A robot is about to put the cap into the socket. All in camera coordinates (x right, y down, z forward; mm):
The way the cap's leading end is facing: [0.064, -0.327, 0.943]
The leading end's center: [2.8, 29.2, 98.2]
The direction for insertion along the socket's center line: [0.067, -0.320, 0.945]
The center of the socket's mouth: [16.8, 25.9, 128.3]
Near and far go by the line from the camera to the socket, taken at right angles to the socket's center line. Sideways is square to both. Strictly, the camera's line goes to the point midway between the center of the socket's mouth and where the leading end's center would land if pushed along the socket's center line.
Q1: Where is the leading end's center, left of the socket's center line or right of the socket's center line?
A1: Left
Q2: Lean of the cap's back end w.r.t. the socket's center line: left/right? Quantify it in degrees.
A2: 0.1 degrees right
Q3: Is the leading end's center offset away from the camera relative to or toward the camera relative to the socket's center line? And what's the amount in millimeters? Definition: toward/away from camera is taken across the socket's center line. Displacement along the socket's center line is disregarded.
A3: 7 mm toward
